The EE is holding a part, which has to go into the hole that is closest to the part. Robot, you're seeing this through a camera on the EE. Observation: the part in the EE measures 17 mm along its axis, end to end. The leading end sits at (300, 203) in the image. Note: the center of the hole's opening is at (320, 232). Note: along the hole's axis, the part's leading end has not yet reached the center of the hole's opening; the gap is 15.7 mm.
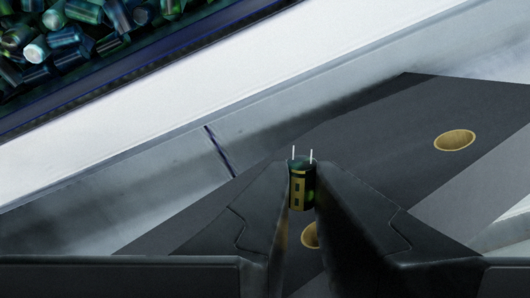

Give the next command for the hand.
Tilt the part's rear end 23° to the left and 5° away from the viewer, pivoting on its leading end. Shift the part 2 mm to the right and 5 mm away from the viewer. Then push it straight in.
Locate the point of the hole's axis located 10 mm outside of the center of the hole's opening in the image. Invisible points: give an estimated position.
(308, 207)
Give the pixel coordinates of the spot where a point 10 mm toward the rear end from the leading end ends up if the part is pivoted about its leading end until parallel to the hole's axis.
(286, 174)
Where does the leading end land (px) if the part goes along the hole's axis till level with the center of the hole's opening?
(320, 245)
